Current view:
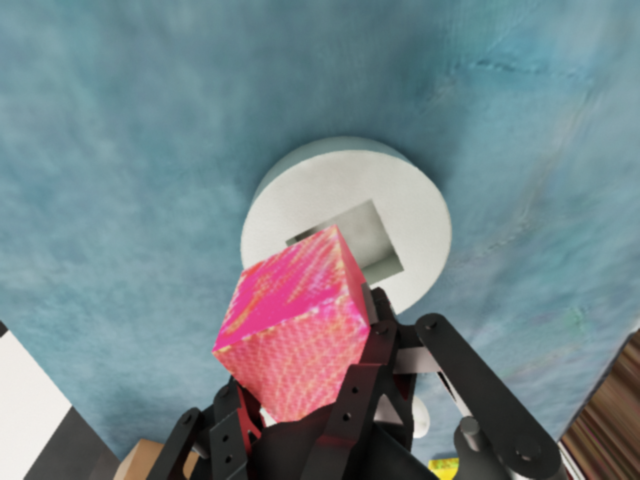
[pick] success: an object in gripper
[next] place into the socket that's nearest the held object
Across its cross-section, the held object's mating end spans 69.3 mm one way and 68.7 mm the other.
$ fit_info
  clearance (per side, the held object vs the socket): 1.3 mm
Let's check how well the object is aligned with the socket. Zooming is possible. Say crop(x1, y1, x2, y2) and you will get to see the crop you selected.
crop(70, 100, 450, 480)
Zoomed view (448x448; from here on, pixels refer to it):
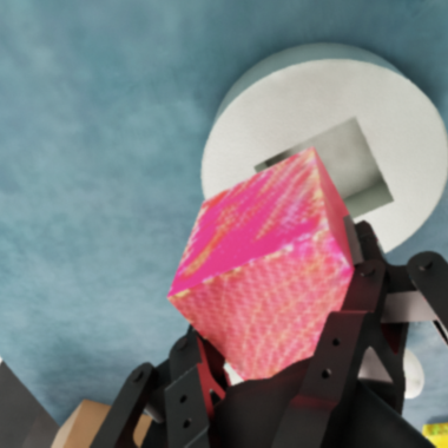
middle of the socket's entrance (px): (326, 184)
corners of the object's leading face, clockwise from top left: (201, 200), (312, 144), (365, 239), (264, 283)
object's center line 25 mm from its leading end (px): (287, 249)
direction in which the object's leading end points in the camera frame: [-0.03, -0.43, 0.90]
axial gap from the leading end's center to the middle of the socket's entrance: 34 mm
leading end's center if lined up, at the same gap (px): (335, 217)
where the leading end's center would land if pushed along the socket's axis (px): (284, 187)
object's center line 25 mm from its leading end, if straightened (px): (288, 253)

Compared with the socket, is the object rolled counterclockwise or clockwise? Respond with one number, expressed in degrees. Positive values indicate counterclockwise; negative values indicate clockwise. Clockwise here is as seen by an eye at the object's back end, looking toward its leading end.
0.1

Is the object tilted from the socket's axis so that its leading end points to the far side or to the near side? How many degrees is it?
5.2° to the far side

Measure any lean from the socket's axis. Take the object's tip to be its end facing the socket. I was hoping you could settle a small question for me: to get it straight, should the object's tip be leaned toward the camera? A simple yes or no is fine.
Yes

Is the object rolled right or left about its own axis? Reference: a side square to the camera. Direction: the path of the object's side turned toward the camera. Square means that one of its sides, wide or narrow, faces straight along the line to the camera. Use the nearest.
left
